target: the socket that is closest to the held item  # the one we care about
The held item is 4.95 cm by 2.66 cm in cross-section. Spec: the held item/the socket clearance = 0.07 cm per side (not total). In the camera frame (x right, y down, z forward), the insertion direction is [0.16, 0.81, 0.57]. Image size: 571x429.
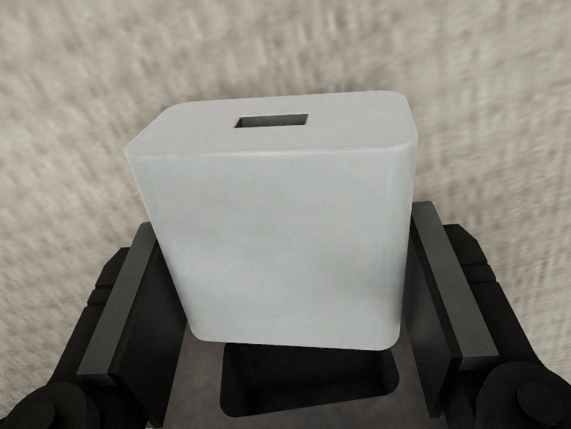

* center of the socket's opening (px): x=305, y=360
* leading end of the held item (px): x=299, y=342
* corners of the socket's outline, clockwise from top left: x=224, y=335, x=377, y=310, x=405, y=392, x=218, y=420
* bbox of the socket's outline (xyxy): [218, 310, 405, 420]
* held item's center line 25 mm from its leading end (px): x=290, y=277
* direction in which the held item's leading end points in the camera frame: [0.10, 0.82, 0.57]
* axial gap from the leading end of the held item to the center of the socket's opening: 11.3 mm
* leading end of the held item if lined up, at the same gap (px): x=299, y=336
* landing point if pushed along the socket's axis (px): x=304, y=366

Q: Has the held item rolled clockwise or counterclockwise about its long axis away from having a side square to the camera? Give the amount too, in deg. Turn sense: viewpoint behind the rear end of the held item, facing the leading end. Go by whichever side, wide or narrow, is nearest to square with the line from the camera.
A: 13° clockwise

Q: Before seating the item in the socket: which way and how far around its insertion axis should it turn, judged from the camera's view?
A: counterclockwise 12°

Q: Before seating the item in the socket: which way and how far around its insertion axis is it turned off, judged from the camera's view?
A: clockwise 12°

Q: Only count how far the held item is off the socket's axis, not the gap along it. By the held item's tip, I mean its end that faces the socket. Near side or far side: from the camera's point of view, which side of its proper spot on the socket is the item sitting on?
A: Near side

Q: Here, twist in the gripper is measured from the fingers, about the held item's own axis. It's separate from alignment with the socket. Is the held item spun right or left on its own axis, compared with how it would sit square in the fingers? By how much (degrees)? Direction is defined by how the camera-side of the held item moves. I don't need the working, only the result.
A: 7° left
